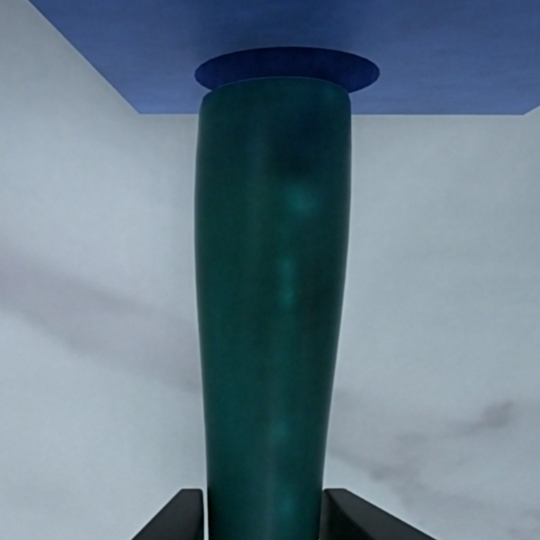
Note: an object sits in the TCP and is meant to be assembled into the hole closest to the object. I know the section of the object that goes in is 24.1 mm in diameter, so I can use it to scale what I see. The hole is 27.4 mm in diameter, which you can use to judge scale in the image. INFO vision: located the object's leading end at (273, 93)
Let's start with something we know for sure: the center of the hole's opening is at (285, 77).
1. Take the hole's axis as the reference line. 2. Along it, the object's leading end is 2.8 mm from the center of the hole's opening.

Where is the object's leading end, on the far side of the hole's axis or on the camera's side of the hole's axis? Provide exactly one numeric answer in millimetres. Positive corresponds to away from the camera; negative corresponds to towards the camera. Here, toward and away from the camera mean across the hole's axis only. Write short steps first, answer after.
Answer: Leading end at (273, 93), hole at (285, 77)
Gap along the axis ≈ 2.8 mm
Pushed straight in, it lands at (275, 72)
Its miss has a component of 4.9 px towards the camera
Scale that way ≈ 1.99 px/mm
Offset = 4.9 / 1.99 = 2.5 mm
Answer: -2.5

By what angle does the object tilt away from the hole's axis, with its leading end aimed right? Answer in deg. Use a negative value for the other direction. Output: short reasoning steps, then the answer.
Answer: Leading end at (273, 93)
50 mm back along its center line: (267, 417)
If it were straight, that would be at (251, 417)
The difference has a component of 16.1 px right
At about 5.95 px/mm, that's 16.1 / 5.95 = 2.7 mm
Its tail end leans asin(2.7 / 50) = 3° that way, so its leading end points left
Answer: -3
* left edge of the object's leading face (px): (199, 97)
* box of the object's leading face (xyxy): [200, 71, 349, 111]
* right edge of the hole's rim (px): (379, 77)
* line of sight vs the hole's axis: 75 deg
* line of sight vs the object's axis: 77 deg
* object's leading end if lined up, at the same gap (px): (283, 97)
